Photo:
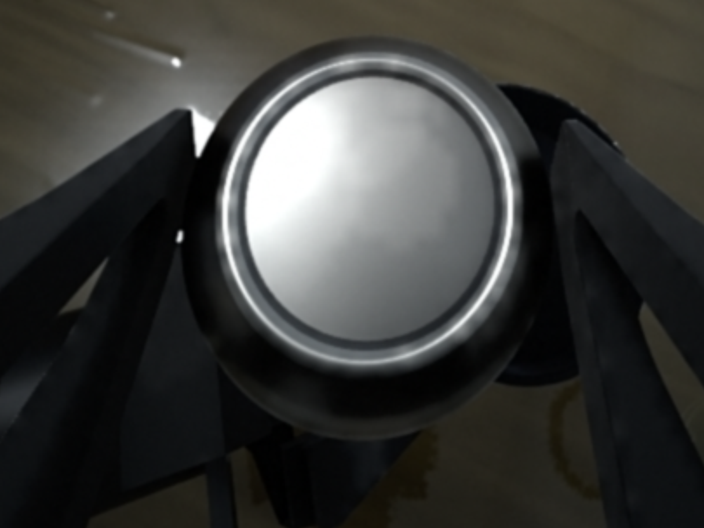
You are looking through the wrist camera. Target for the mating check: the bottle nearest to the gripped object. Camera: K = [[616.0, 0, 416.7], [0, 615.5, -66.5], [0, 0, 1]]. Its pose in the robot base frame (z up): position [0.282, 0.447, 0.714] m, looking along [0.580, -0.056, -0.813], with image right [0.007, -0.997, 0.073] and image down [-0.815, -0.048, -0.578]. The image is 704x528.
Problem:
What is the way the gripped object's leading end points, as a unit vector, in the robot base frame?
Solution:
[-0.01, -0.01, -1.00]
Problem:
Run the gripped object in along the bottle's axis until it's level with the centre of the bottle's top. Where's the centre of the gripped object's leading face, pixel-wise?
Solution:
[370, 230]
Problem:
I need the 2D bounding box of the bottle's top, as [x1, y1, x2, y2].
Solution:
[376, 82, 653, 386]
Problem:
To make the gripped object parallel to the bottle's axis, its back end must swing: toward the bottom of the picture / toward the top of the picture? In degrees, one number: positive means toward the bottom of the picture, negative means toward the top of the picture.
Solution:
0
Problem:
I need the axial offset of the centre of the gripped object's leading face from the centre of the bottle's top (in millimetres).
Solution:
20.1 mm
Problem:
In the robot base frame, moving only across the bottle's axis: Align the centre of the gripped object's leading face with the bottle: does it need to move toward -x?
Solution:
No
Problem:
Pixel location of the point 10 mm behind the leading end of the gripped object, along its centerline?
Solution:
[371, 196]
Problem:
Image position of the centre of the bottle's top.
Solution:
[515, 214]
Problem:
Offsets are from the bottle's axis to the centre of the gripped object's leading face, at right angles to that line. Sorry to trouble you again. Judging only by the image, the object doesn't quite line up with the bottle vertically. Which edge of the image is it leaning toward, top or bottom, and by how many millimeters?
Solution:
Bottom, 3.5 mm
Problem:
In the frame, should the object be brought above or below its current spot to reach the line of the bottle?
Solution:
Above
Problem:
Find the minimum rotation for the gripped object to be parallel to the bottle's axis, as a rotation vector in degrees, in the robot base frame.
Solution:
[0, 0, 0]
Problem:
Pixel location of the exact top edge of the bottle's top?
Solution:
[503, 80]
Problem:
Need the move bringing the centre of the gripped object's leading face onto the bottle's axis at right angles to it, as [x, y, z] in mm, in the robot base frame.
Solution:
[3.7, -30.6, 0.0]
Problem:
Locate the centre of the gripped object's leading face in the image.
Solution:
[371, 210]
